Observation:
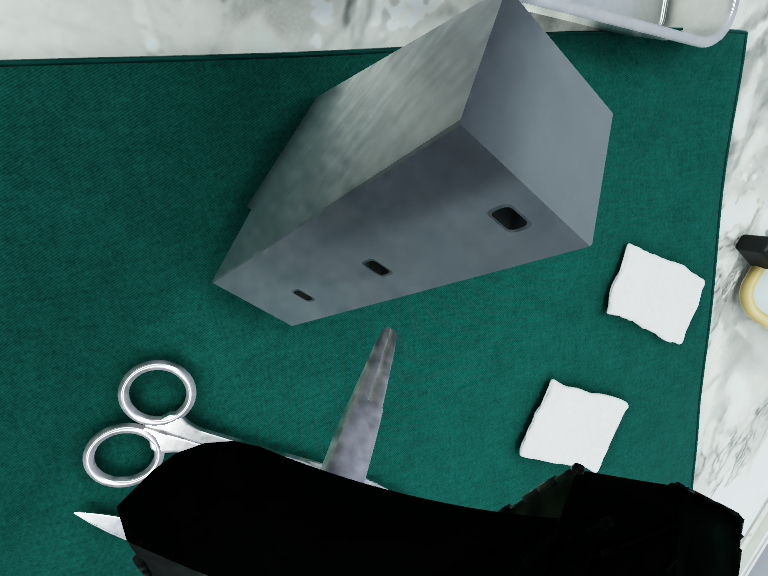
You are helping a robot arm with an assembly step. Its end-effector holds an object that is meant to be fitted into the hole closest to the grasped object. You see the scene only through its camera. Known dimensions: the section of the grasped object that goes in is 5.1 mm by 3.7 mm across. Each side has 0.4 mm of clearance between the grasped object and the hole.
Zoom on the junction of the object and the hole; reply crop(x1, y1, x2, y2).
crop(290, 200, 580, 490)
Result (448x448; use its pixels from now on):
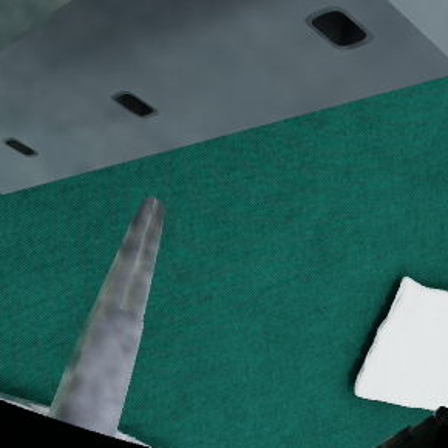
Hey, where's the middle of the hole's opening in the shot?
(134, 105)
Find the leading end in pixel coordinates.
(154, 200)
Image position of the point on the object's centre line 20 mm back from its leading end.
(115, 319)
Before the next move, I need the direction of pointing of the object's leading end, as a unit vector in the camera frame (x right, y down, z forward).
[0.25, -0.65, 0.71]
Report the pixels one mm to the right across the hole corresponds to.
6.4
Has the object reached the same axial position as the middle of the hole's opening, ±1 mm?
No
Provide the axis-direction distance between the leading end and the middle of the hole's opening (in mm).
15.7
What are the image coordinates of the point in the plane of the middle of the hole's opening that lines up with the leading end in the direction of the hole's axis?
(187, 106)
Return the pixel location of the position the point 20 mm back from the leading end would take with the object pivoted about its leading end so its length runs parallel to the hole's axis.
(107, 339)
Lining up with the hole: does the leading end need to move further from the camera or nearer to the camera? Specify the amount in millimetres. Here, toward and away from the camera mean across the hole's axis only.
5.5 mm further
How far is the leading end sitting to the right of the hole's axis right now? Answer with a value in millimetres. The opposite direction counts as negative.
+7.6
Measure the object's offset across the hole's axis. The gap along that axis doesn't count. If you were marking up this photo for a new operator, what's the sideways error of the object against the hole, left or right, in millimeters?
Right, 7.6 mm
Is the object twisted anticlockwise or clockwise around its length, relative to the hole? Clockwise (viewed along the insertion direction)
Anticlockwise
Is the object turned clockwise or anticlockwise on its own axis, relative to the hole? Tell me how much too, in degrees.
16° anticlockwise
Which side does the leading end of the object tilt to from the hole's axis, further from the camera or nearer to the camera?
Further
